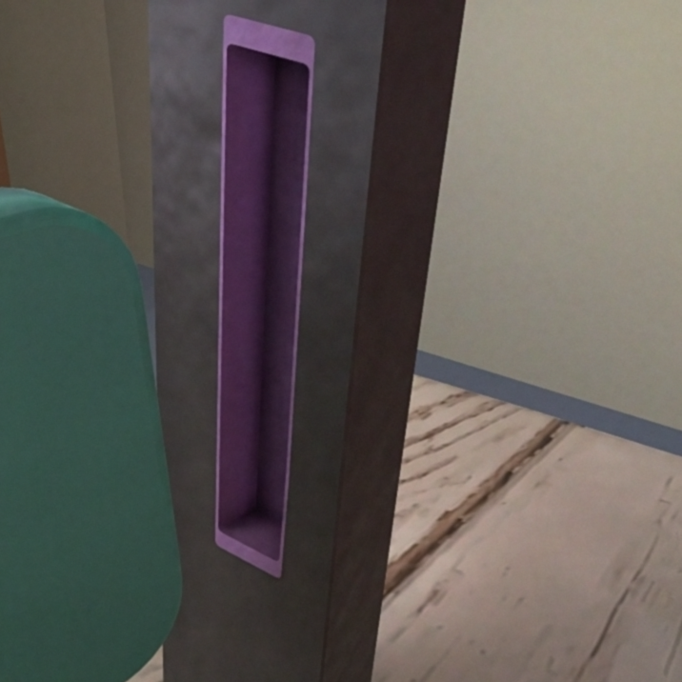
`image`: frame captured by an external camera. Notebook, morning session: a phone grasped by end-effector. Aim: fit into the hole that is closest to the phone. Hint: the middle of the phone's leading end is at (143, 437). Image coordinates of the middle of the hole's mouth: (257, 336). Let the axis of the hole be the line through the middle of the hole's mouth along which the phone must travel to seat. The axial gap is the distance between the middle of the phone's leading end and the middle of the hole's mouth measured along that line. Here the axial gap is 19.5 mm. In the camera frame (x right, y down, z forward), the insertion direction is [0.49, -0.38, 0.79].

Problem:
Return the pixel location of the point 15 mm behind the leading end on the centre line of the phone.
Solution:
(55, 483)
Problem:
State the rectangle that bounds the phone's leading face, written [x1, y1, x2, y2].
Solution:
[85, 219, 188, 605]
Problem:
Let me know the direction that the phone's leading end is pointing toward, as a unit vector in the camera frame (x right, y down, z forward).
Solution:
[0.54, -0.46, 0.70]
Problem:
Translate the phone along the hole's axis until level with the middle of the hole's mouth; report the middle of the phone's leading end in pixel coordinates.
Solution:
(236, 398)
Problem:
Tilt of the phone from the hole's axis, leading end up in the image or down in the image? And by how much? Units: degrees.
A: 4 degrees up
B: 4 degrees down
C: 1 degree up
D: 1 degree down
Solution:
A
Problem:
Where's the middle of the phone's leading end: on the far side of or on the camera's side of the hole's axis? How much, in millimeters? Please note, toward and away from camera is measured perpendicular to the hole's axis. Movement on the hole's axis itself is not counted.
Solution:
10.3 mm to the far side
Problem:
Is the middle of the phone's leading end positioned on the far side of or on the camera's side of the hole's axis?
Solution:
Far side
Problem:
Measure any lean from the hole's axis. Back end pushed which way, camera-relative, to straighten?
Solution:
Toward the camera.
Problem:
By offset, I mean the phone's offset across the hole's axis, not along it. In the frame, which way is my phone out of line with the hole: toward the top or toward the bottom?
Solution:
bottom
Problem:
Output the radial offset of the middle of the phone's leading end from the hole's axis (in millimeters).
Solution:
13.0
